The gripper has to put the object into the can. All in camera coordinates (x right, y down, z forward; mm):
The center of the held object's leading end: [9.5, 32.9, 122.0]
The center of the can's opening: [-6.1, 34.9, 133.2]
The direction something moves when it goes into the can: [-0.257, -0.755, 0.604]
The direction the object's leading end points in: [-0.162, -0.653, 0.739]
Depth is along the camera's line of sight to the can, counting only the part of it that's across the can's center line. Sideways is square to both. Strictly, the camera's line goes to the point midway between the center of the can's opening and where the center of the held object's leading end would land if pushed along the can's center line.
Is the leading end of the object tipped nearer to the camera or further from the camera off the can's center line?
Further
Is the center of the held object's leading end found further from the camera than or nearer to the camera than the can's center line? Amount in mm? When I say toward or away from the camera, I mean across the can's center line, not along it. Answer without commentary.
8.1 mm nearer
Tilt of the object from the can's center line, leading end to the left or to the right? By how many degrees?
4.1° right
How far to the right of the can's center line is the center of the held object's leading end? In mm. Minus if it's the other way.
14.8
